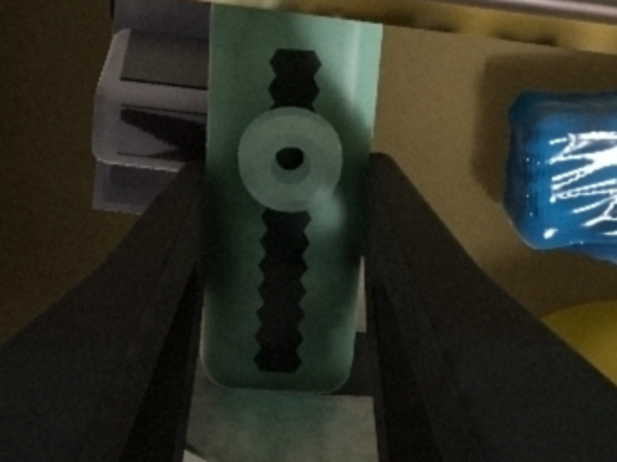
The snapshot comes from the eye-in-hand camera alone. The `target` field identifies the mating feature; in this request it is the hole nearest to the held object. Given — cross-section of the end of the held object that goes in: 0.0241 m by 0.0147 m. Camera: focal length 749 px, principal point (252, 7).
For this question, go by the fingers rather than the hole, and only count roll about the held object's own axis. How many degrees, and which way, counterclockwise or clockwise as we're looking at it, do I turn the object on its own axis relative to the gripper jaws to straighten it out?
2 degrees clockwise

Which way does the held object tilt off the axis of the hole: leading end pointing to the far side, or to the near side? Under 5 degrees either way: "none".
none

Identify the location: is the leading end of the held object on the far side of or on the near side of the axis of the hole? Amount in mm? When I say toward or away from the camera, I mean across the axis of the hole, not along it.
near side, 5 mm

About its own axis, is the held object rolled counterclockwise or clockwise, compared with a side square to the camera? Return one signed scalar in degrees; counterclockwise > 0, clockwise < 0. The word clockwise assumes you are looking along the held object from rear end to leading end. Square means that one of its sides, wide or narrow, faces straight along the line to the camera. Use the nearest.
3

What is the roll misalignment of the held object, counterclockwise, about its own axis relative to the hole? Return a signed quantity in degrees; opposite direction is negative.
0

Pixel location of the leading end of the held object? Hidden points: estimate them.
(274, 372)

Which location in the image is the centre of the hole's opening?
(342, 361)

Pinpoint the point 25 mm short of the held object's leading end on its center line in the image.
(283, 230)

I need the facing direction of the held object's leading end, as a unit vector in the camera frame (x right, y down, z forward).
[-0.05, 0.98, 0.19]

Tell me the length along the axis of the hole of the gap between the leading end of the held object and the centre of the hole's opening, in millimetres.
1 mm

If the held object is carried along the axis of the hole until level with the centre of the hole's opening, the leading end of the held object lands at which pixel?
(274, 375)

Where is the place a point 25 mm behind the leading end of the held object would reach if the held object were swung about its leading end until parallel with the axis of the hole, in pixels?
(281, 235)
